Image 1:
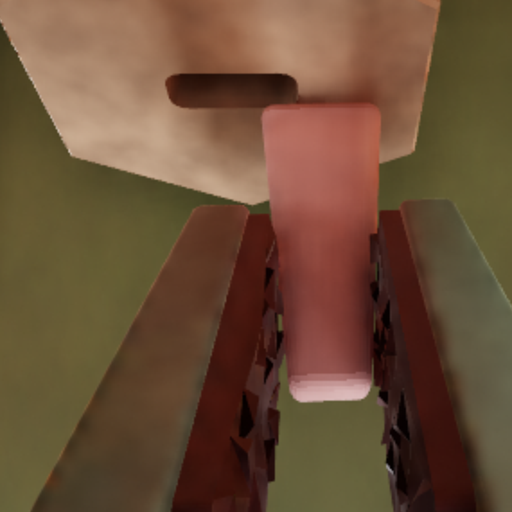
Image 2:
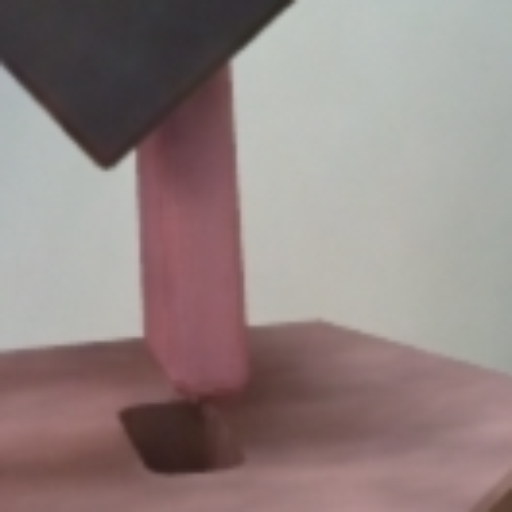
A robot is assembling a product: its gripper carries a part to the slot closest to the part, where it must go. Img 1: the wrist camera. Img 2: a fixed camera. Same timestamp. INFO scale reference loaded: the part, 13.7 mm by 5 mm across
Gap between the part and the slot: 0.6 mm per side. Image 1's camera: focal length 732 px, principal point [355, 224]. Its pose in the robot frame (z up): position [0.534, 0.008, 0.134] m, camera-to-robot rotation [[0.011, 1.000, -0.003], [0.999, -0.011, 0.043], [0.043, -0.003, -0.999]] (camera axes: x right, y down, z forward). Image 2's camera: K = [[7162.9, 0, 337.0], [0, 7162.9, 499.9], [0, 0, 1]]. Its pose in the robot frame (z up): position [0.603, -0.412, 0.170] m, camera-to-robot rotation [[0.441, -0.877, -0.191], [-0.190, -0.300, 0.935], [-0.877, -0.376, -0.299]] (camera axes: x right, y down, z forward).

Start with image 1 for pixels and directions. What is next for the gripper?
Shift the part 10.2 mm left and 2.0 mm to the near side. Then slide it straight in.
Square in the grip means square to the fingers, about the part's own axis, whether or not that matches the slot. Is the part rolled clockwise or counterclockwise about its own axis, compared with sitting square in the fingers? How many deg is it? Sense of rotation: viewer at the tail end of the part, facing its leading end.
clockwise, 1.4 degrees
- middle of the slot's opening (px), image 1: [232, 91]
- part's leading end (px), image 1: [320, 111]
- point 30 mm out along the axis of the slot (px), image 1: [217, 340]
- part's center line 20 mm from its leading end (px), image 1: [326, 264]
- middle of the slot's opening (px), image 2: [181, 437]
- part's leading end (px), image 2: [197, 374]
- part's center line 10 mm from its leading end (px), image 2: [188, 218]
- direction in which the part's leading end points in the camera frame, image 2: [0.04, 0.96, 0.29]
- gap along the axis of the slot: 0.8 mm
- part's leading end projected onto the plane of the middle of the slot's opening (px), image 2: [197, 386]
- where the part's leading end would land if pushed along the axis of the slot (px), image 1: [320, 106]
